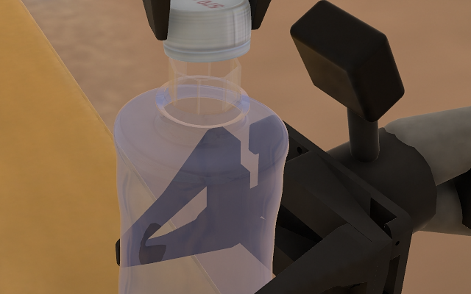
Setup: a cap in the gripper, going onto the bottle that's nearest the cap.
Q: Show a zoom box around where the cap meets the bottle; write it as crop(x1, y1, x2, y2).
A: crop(110, 0, 260, 150)
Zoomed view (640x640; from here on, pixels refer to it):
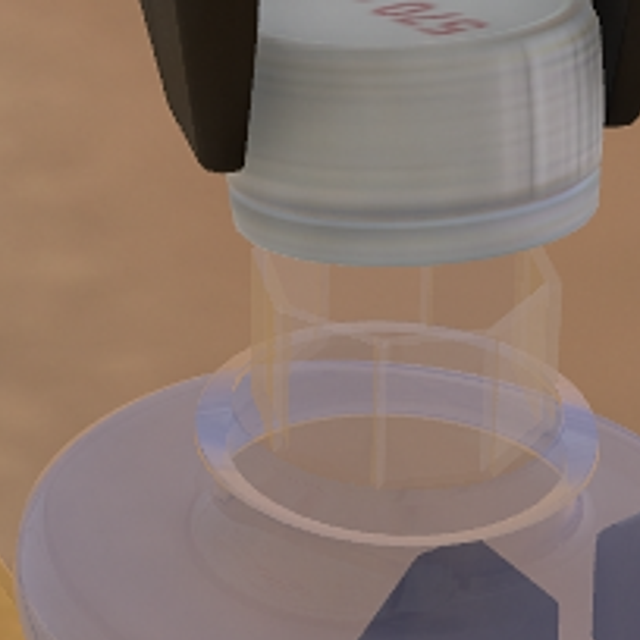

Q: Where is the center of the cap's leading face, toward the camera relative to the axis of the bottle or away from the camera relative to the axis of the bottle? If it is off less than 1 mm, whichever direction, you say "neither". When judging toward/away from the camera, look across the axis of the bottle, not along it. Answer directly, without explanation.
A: Toward

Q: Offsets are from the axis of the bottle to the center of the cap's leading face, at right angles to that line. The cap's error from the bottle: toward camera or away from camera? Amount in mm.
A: Toward camera, 1.6 mm.
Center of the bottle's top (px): [405, 265]
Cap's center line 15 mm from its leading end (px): [407, 45]
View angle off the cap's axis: 74°

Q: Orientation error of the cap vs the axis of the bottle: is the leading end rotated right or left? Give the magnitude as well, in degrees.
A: Right, 5°

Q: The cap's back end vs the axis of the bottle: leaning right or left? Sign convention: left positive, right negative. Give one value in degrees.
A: 5
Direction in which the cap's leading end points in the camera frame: [0.04, 0.92, 0.38]
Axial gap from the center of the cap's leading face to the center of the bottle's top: 6.2 mm
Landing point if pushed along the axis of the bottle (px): [414, 275]

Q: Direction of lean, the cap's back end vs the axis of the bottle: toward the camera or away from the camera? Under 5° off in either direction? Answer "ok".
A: Away

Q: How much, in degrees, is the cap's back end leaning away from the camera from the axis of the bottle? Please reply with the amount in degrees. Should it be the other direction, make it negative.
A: 13
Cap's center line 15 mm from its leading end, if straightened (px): [422, 60]
